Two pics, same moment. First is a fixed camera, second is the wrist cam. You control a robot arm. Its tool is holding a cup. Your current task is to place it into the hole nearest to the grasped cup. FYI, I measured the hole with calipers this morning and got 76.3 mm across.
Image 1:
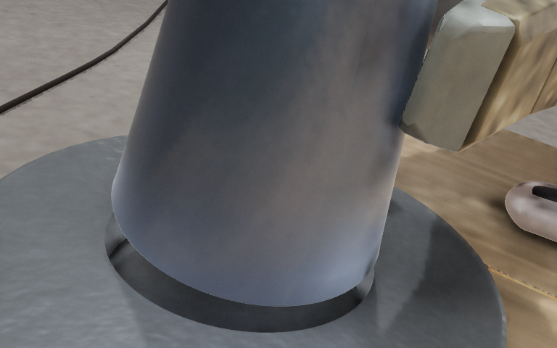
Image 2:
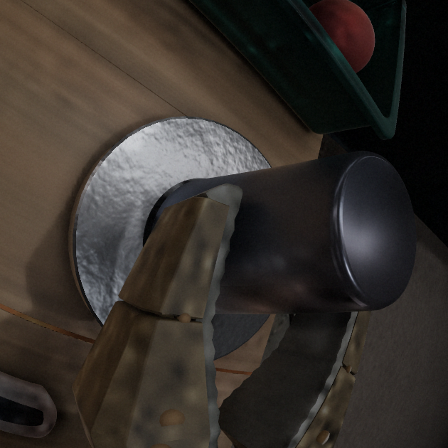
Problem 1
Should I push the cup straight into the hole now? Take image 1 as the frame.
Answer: No. Tilt the cup's tail end 4 deg left and 6 deg away from the camera, pivoting on its leading end. Then push it straight in.
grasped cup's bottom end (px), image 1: (249, 208)
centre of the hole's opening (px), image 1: (242, 241)
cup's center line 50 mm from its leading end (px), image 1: (294, 42)
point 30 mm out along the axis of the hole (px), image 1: (259, 146)
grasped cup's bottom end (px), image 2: (215, 245)
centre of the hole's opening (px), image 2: (204, 243)
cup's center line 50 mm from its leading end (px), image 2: (273, 241)
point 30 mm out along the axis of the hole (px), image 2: (236, 247)
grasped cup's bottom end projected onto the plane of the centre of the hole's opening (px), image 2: (204, 244)
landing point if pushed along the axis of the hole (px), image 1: (243, 241)
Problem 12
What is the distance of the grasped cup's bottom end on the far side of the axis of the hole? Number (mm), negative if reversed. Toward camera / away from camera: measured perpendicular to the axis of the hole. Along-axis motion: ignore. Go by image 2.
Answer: 0
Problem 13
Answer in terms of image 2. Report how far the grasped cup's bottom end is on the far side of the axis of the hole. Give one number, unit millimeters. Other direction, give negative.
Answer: 0
